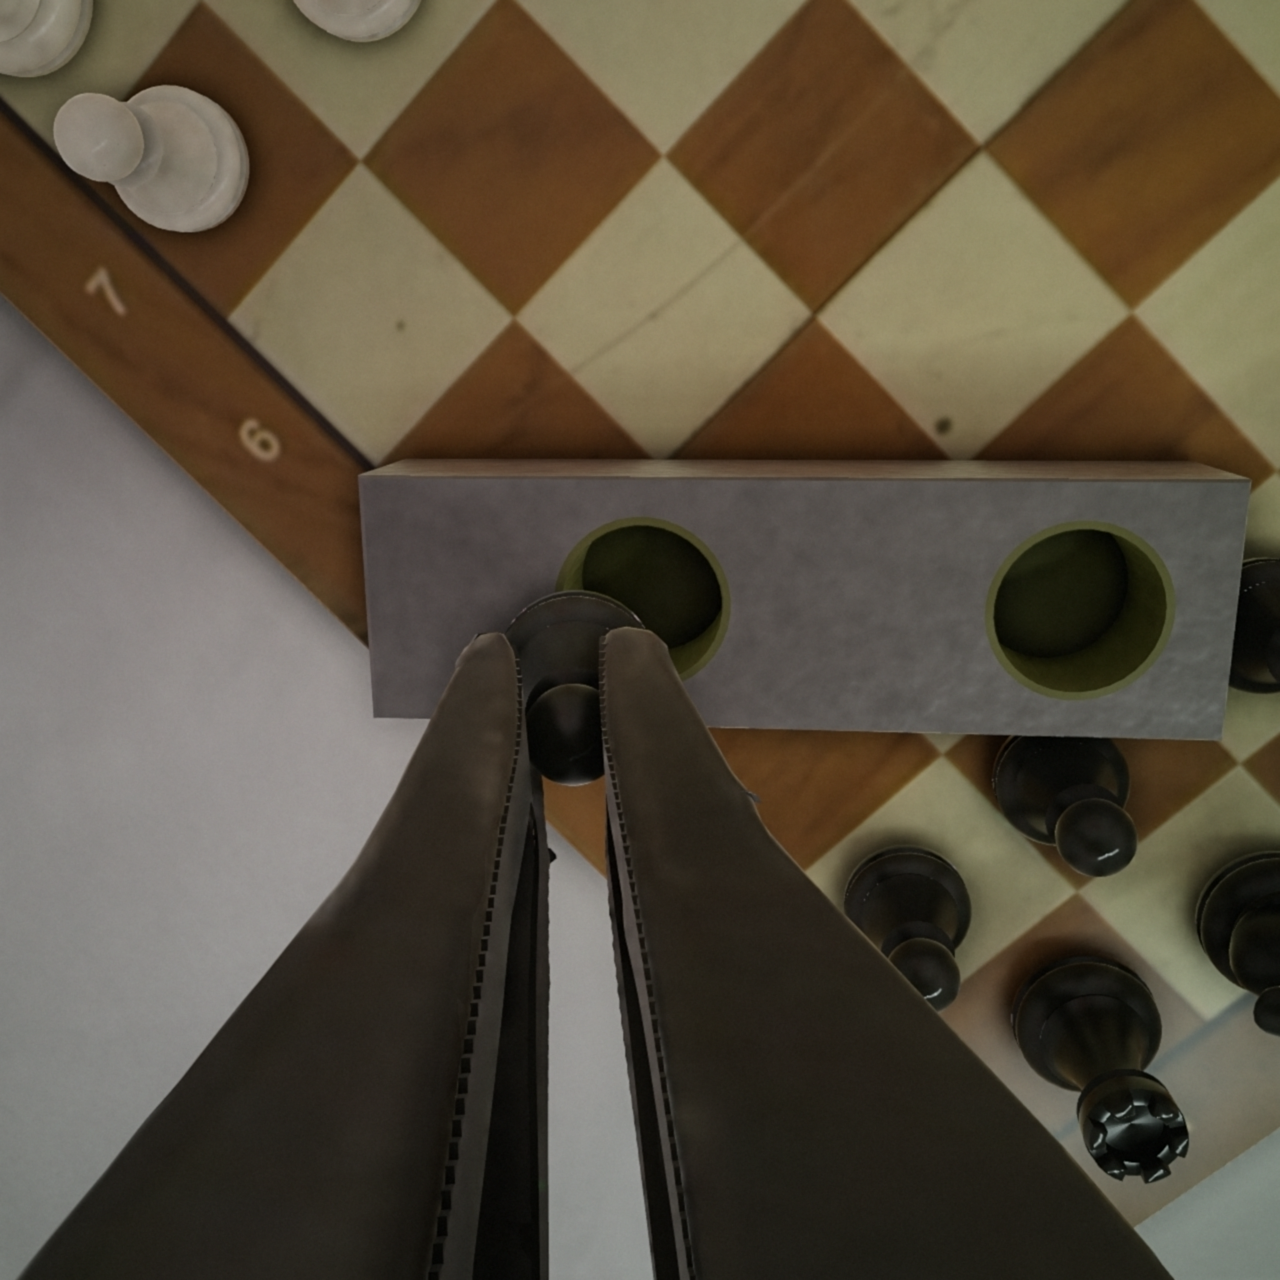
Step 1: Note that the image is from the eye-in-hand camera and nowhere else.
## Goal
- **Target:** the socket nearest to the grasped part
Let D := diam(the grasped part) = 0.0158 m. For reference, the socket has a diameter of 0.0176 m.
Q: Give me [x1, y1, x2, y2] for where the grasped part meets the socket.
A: [490, 470, 970, 950]
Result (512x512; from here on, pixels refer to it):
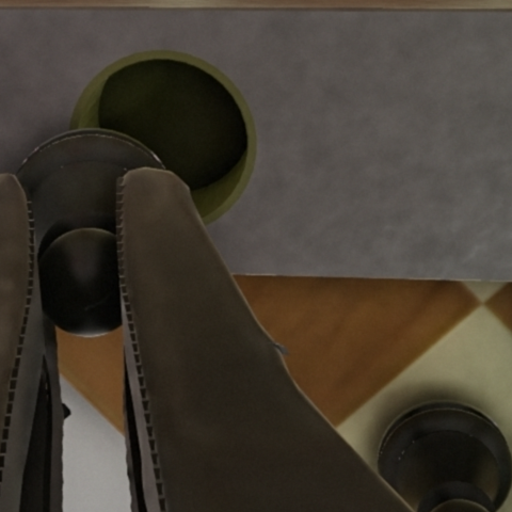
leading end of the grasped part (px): [92, 208]
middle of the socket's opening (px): [161, 144]
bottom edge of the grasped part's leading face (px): [93, 288]
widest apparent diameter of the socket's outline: 172 px
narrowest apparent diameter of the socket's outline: 166 px
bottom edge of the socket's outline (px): [161, 227]
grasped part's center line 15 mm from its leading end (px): [89, 262]
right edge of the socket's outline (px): [248, 146]
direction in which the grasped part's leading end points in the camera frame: [-0.03, -0.27, 0.96]
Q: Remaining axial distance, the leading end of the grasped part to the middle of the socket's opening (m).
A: Can't tell exactly from nearly end-on: roughly 0.0030 to 0.0180 m. A look from the side would settle it.
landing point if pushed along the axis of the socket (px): [114, 173]
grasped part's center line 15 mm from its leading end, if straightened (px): [64, 256]
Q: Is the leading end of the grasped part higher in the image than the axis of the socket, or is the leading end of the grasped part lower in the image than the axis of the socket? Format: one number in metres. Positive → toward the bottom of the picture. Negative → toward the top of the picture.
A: +0.0032
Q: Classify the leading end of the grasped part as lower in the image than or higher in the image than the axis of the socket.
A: lower
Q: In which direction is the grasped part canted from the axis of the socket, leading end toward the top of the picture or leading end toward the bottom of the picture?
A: up
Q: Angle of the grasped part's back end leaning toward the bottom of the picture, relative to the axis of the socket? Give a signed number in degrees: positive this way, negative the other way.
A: +2
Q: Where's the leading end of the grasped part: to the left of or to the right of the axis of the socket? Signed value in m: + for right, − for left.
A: -0.0050
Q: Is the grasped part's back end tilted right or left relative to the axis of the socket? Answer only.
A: right
